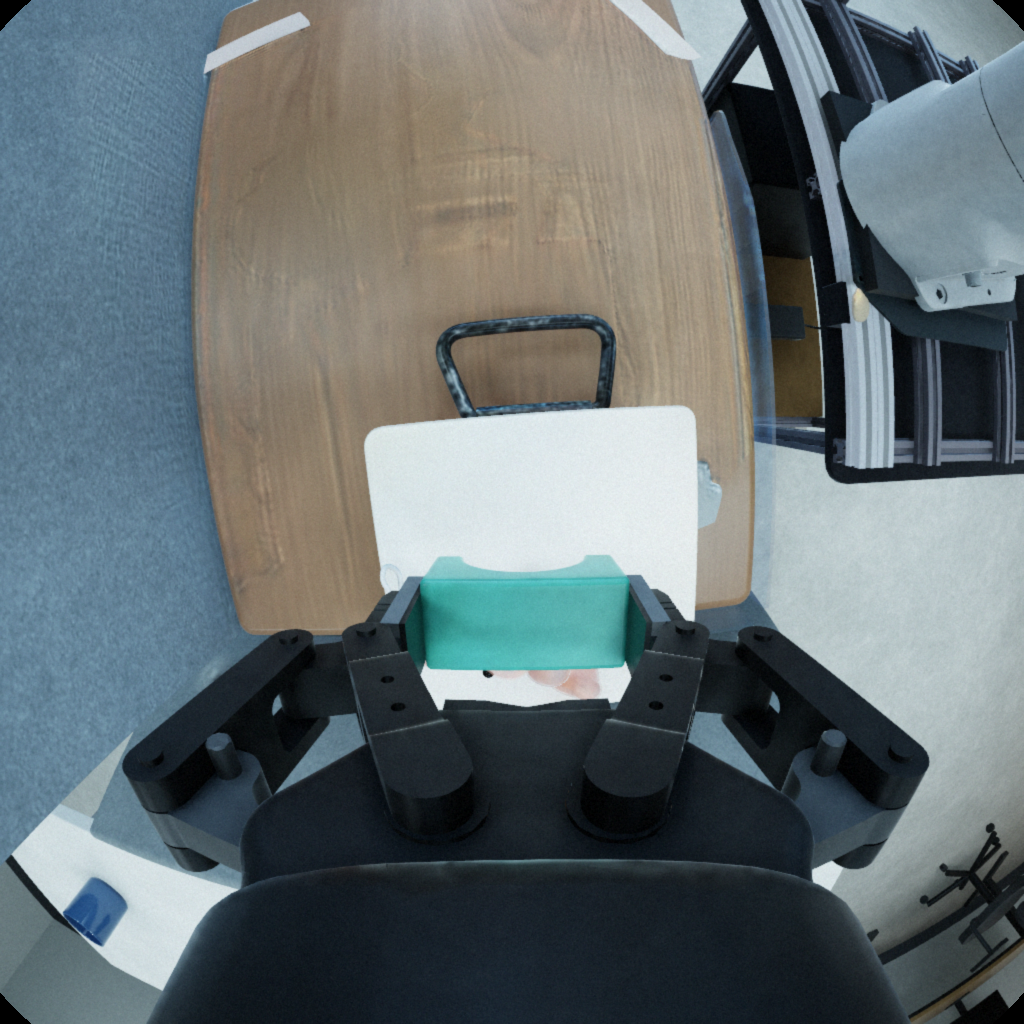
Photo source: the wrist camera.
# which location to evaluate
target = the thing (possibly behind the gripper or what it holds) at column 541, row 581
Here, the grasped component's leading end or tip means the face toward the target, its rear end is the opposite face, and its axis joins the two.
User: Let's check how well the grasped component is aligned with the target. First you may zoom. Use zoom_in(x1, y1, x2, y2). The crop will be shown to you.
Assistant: zoom_in(220, 140, 850, 770)
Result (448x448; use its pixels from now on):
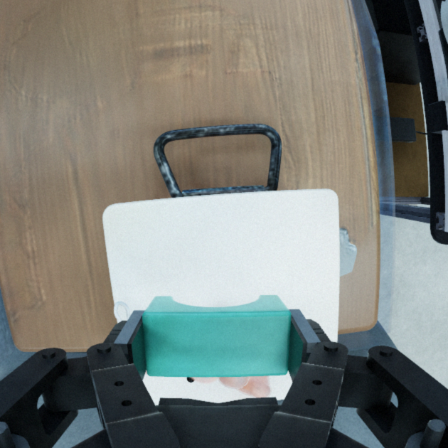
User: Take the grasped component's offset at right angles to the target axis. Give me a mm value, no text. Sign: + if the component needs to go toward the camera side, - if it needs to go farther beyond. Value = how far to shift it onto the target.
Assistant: -14.7
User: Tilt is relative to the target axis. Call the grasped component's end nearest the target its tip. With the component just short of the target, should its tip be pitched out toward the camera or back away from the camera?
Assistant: Out toward the camera
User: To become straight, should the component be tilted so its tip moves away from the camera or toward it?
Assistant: It should be tilted so its tip moves toward the camera.
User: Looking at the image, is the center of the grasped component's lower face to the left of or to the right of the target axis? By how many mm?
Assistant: Left, 7.2 mm
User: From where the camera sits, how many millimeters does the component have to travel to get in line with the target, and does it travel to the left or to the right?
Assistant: 7.2 mm, to the right
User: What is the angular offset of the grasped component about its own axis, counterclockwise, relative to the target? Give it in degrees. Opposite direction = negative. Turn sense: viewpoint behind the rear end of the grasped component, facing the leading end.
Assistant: -4
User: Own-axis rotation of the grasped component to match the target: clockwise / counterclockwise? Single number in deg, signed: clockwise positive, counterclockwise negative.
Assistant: -4
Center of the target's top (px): (228, 313)
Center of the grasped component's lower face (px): (216, 323)
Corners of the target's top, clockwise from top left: (100, 206), (338, 187), (333, 397), (134, 412)
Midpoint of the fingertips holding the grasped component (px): (216, 332)
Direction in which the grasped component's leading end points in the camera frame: [0.01, -0.15, 0.99]
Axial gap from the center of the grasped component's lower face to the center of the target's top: 51.9 mm
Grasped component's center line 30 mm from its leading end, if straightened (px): (217, 351)
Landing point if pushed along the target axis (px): (215, 292)
